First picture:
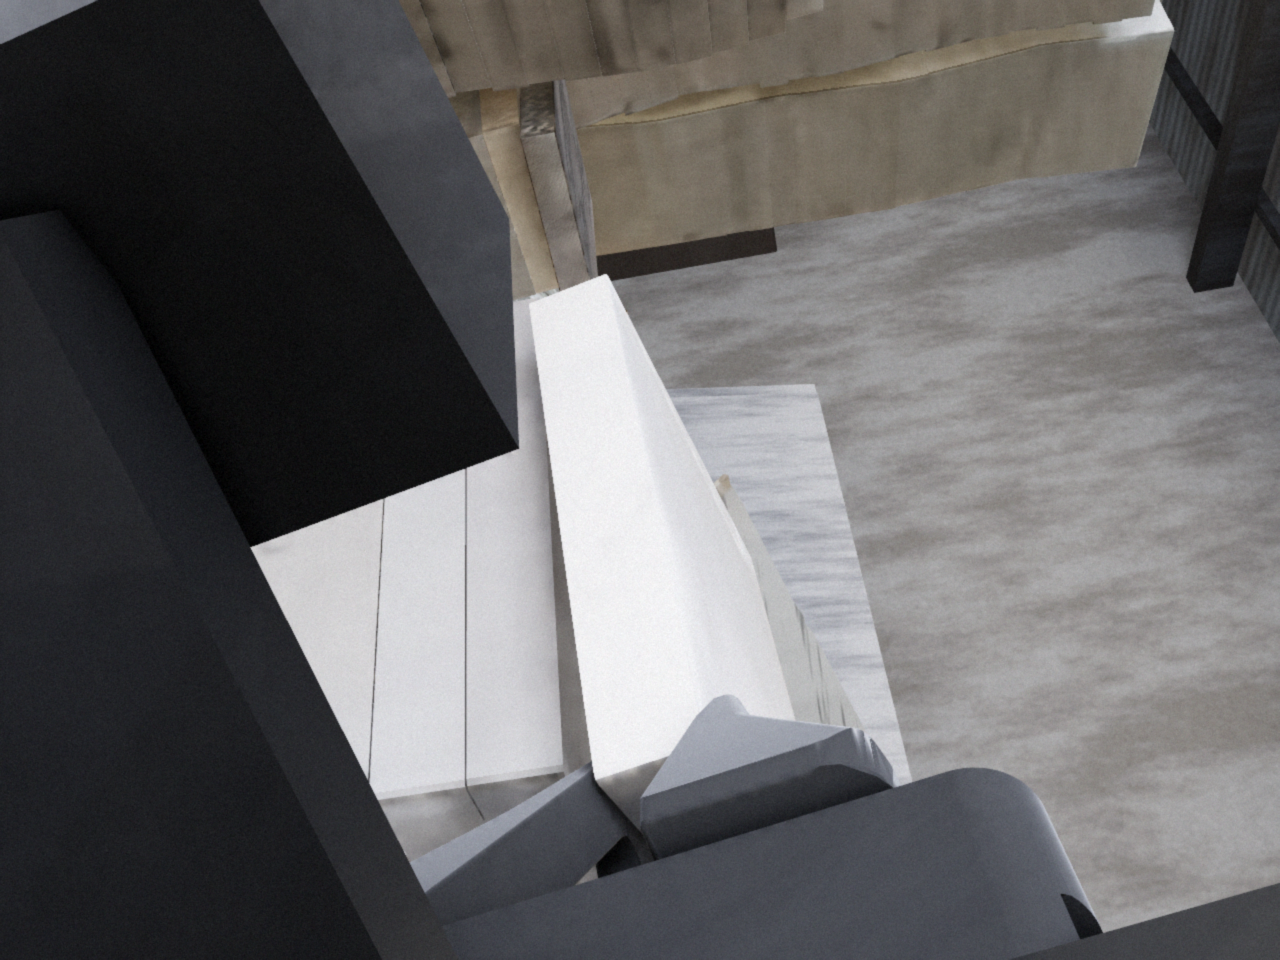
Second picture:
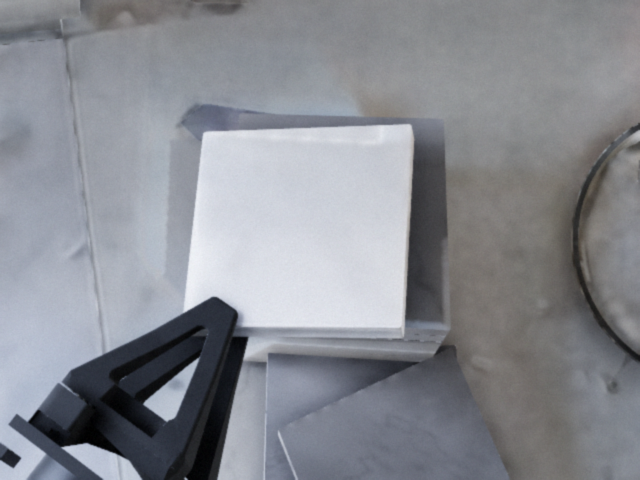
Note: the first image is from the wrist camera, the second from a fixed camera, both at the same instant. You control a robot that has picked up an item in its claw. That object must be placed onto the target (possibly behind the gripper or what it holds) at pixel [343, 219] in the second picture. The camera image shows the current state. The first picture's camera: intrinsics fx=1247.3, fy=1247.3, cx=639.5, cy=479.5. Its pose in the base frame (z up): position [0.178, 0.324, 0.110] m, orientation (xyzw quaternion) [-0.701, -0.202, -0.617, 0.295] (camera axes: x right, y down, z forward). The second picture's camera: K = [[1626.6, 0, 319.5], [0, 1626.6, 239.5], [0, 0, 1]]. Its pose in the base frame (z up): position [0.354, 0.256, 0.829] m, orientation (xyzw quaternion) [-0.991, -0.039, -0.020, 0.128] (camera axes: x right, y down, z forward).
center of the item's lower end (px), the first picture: (658, 648)
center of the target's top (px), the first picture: (603, 656)
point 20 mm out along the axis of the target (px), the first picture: (701, 640)
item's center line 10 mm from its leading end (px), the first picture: (710, 630)
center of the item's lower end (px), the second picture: (302, 235)
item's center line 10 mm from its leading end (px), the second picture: (299, 228)
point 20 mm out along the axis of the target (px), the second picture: (345, 208)
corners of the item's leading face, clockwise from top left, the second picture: (204, 139), (413, 137), (407, 338), (189, 336)
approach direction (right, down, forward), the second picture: [-0.05, 0.25, 0.97]
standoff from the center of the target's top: 12.9 mm
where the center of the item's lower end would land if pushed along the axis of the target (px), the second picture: (301, 242)
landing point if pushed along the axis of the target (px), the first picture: (588, 659)

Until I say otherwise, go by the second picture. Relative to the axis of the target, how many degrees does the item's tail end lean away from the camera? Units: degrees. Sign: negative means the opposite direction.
2.9

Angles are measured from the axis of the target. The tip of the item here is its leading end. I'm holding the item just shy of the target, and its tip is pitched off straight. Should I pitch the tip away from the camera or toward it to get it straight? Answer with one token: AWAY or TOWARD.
AWAY

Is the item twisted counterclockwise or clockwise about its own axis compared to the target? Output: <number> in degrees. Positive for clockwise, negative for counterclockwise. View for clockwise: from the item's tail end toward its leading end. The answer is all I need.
1.5

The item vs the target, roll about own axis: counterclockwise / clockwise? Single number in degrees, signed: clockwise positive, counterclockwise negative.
1.5

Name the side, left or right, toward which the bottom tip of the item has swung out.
right

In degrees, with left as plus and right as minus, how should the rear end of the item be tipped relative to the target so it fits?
-11.1°

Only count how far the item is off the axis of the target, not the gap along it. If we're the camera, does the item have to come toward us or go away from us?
away from us

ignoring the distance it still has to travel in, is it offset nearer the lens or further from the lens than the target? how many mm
nearer the lens, 14.9 mm
